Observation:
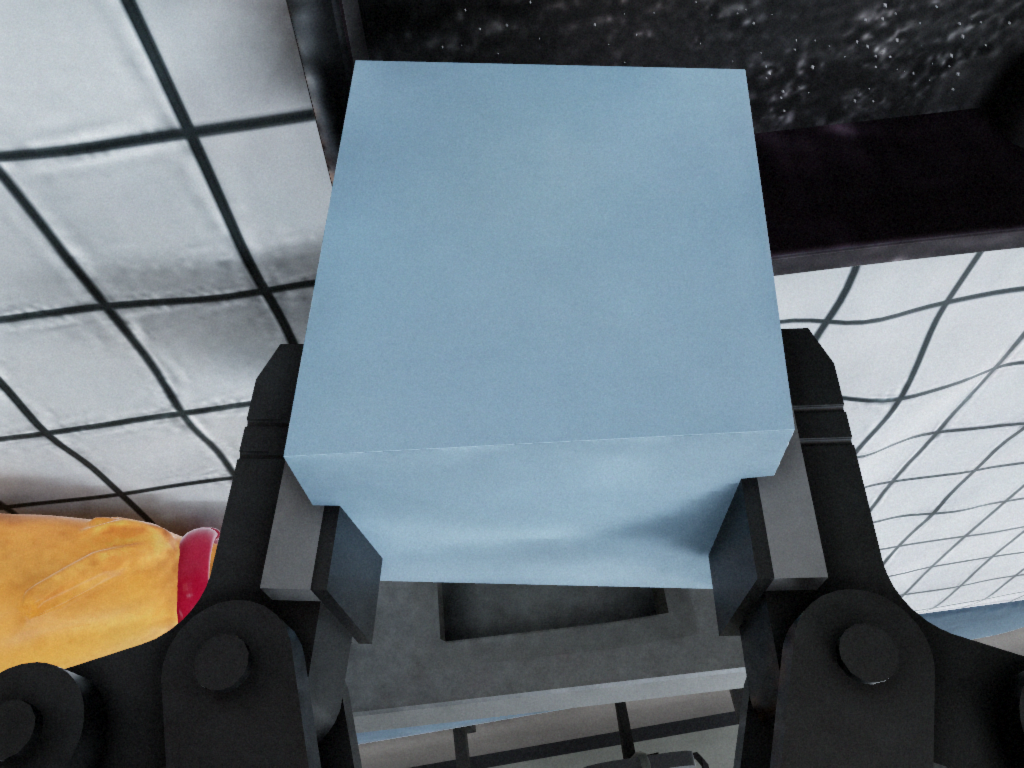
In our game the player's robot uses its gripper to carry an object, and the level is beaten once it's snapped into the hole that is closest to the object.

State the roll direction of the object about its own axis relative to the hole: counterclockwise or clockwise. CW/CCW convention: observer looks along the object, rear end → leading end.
Clockwise
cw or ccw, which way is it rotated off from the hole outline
cw
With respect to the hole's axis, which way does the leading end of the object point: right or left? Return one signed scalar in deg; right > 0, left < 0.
0
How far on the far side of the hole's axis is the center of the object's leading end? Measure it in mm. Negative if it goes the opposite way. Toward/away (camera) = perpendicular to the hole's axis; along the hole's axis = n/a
-14.5
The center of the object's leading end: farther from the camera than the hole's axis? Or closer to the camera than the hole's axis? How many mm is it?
14.5 mm closer
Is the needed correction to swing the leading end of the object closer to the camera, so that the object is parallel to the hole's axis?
Yes
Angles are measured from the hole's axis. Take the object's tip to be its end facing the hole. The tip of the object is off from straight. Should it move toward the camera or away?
toward
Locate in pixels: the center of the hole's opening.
(541, 520)
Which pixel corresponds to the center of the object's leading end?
(542, 420)
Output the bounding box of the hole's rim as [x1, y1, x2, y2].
[428, 415, 669, 642]
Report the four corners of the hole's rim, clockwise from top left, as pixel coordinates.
(428, 436), (627, 415), (669, 616), (440, 642)
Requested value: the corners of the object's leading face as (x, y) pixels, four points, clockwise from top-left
(395, 283), (696, 286), (723, 590), (358, 580)
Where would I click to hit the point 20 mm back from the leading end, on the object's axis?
(542, 355)
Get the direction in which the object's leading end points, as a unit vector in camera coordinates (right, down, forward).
[0.03, 0.47, 0.88]
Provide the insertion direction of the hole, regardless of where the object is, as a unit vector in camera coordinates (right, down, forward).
[0.02, 0.53, 0.85]
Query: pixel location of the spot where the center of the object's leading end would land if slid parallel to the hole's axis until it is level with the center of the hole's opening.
(538, 578)
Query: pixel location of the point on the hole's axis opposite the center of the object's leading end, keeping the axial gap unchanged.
(545, 343)
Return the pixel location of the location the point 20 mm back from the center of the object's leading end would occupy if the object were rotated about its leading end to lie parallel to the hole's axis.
(543, 347)
